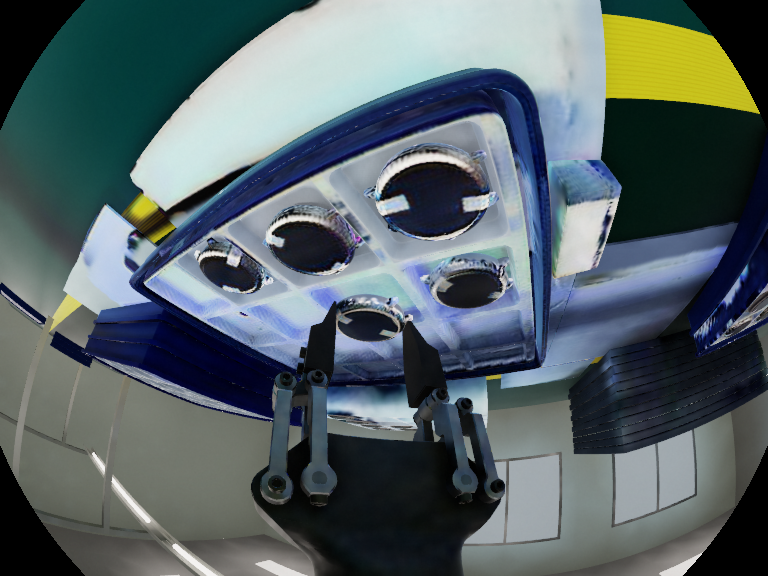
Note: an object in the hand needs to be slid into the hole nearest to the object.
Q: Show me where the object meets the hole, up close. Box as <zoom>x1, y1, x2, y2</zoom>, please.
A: <zoom>280, 160, 490, 370</zoom>
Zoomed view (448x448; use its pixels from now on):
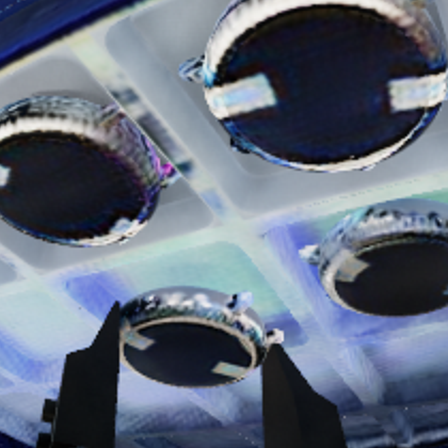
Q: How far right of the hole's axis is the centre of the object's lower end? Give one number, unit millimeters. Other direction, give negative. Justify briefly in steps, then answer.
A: Leading end at (190, 322), hole at (189, 316)
Gap along the axis ≈ 2.2 mm
Pushed straight in, it lands at (191, 316)
Its miss has a component of 1.4 px right
Scale that way ≈ 3.33 px/mm
Offset = 1.4 / 3.33 = 0.4 mm
Final answer: 0.4
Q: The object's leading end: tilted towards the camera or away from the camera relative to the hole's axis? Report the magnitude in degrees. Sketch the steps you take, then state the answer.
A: Leading end at (190, 322)
10 mm back along its center line: (188, 351)
If it were straight, that would be at (187, 353)
The difference has a component of 1.2 px towards the camera
At about 1.46 px/mm, that's 1.2 / 1.46 = 0.8 mm
Its tail end leans asin(0.8 / 10) = 5° that way, so its leading end points away from the camera
Final answer: away, 5°
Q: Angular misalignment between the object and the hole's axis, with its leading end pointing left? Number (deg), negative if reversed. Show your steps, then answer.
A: Leading end at (190, 322)
10 mm back along its center line: (188, 351)
If it were straight, that would be at (187, 353)
The difference has a component of 0.6 px right
At about 3.45 px/mm, that's 0.6 / 3.45 = 0.2 mm
Its tail end leans asin(0.2 / 10) = 1° that way, so its leading end points left
Final answer: 1
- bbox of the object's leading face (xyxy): [121, 281, 260, 357]
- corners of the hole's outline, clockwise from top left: (50, 282), (234, 238), (315, 345), (160, 368)
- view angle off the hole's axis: 62°
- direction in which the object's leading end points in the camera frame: [0.04, -0.79, 0.61]
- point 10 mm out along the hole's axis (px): (186, 346)
